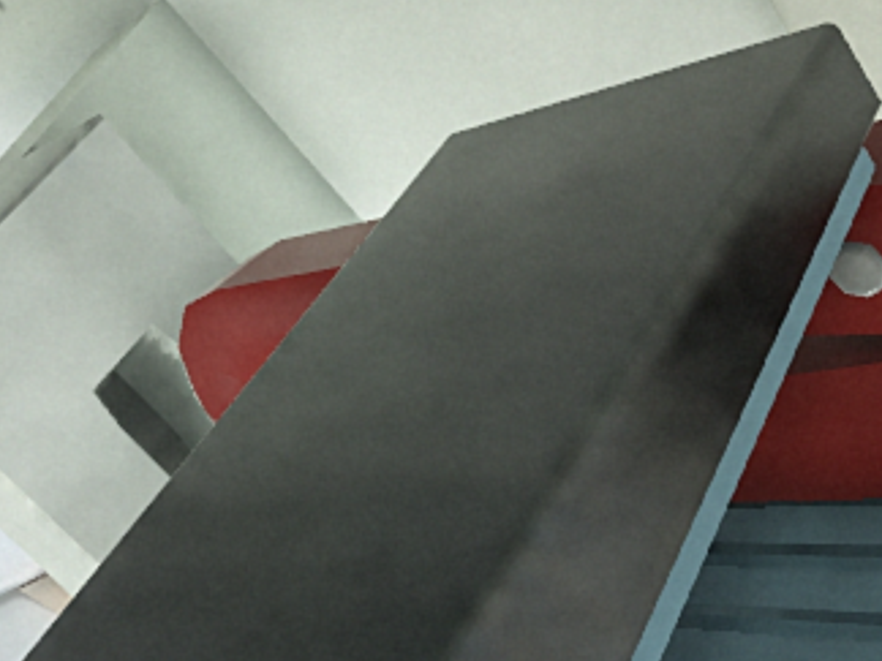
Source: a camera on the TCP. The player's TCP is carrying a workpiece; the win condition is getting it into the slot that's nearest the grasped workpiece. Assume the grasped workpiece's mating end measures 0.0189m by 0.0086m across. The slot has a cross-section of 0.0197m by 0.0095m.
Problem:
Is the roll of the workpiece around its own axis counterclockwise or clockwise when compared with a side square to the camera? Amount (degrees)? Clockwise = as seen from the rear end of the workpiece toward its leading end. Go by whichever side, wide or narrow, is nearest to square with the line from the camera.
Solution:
counterclockwise, 28 degrees

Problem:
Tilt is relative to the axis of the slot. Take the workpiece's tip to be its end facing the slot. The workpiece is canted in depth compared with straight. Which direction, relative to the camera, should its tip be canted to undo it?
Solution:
Away from the camera

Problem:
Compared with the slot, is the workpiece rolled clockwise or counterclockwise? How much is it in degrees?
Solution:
clockwise, 13 degrees

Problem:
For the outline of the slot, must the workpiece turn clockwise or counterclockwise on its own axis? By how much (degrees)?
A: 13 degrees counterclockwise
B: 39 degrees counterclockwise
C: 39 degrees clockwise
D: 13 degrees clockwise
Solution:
A

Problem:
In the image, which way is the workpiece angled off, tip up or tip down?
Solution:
Tip down

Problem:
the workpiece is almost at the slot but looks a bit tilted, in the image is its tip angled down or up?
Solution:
its tip is angled down.

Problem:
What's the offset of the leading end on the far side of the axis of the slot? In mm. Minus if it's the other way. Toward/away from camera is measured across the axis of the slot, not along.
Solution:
-2.0

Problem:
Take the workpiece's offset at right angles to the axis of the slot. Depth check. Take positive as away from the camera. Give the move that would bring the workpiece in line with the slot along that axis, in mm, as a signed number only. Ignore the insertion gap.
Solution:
+2.0

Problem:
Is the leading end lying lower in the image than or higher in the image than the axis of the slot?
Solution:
higher
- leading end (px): (230, 375)
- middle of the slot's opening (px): (196, 431)
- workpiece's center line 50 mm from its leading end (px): (766, 323)
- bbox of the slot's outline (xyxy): [88, 319, 297, 542]
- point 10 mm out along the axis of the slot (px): (243, 433)
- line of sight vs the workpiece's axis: 36 degrees
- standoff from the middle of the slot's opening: 11.8 mm
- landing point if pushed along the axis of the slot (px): (176, 379)
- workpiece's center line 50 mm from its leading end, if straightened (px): (640, 351)
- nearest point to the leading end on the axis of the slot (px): (252, 433)
